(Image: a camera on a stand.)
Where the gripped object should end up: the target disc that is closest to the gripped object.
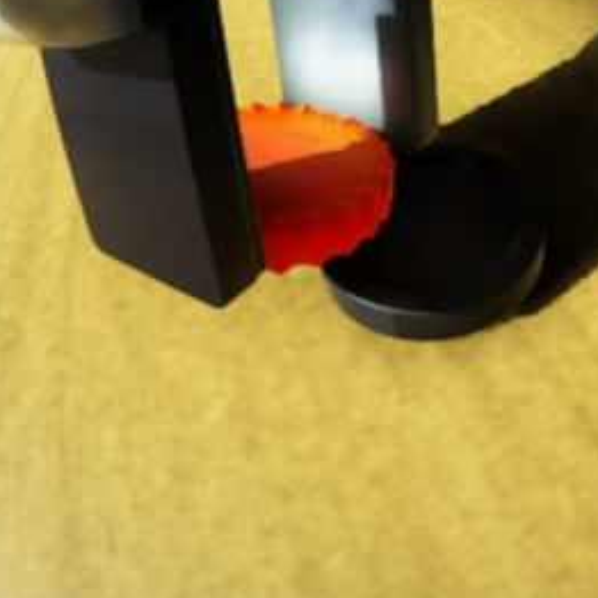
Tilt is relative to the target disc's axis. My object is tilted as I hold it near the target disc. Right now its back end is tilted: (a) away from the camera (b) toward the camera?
a
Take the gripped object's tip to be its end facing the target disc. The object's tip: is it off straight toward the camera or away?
Toward, by 9°.
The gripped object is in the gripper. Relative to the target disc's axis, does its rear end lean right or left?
Right
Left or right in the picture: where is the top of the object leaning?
Right
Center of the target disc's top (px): (427, 216)
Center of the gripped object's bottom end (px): (266, 197)
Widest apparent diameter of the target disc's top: 235 px
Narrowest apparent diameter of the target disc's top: 168 px
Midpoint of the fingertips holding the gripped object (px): (286, 196)
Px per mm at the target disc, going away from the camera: 5.3
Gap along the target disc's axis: 8.5 mm
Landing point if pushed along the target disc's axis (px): (281, 241)
